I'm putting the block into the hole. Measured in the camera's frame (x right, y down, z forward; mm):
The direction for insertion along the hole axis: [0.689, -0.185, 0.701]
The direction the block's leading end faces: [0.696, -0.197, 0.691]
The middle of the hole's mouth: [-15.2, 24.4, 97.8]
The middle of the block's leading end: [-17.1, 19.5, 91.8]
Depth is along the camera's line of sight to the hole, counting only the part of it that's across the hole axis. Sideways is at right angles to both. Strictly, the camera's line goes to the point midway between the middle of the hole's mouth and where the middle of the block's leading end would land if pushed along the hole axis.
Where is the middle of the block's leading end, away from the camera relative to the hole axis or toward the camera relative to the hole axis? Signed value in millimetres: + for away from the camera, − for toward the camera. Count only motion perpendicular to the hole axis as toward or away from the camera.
-4.9
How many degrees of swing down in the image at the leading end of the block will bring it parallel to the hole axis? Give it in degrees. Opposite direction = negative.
0
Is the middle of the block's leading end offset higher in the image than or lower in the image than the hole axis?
higher
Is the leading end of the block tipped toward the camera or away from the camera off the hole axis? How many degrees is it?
toward, 1 deg
